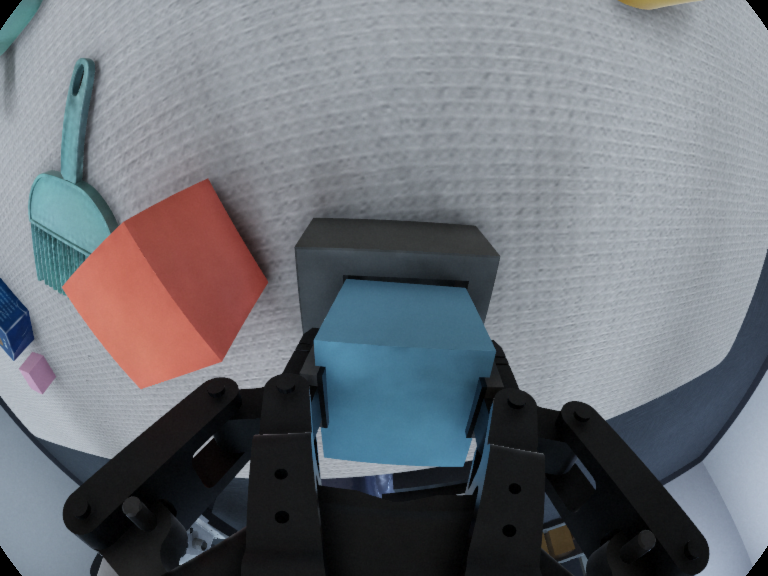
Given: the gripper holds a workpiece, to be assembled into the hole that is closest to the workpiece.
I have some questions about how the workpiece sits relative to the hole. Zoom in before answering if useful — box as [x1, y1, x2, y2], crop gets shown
[260, 250, 550, 540]
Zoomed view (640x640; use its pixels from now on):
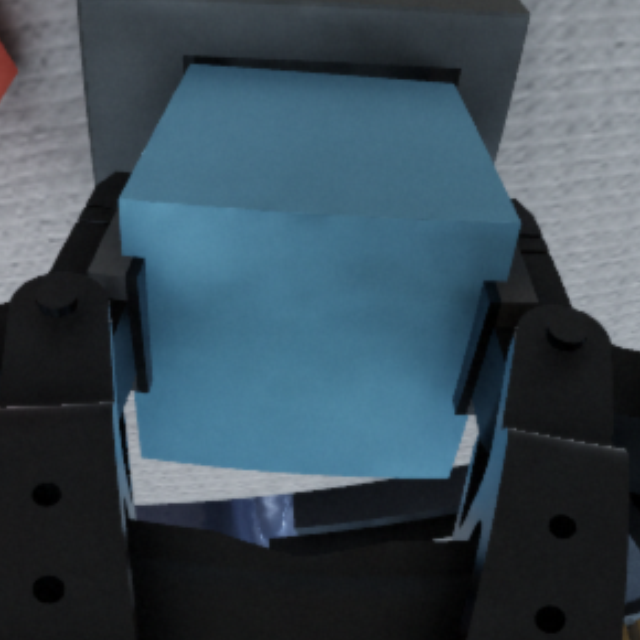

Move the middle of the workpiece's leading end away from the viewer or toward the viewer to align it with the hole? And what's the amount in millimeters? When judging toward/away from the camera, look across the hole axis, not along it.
away, 0.8 mm

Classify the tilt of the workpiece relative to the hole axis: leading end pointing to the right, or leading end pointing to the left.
right

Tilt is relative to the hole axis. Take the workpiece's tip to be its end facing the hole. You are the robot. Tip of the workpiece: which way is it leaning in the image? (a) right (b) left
a

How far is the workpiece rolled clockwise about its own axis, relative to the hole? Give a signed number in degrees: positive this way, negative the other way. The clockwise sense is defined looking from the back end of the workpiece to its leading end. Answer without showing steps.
0

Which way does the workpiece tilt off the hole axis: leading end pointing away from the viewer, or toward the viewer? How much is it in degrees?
away, 10°

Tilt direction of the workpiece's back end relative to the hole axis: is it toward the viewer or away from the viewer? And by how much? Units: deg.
toward, 10°

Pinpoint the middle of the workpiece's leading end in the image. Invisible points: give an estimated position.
(313, 191)

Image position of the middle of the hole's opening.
(313, 176)

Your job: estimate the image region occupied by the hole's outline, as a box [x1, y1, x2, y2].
[182, 55, 462, 269]

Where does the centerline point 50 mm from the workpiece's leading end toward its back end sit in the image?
(306, 363)

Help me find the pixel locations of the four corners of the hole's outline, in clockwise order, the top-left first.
(182, 55), (462, 66), (417, 269), (188, 264)

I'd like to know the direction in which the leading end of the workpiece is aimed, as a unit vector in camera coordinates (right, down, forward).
[0.07, -0.34, 0.94]

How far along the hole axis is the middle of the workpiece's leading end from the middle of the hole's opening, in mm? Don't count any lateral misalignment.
6.3 mm
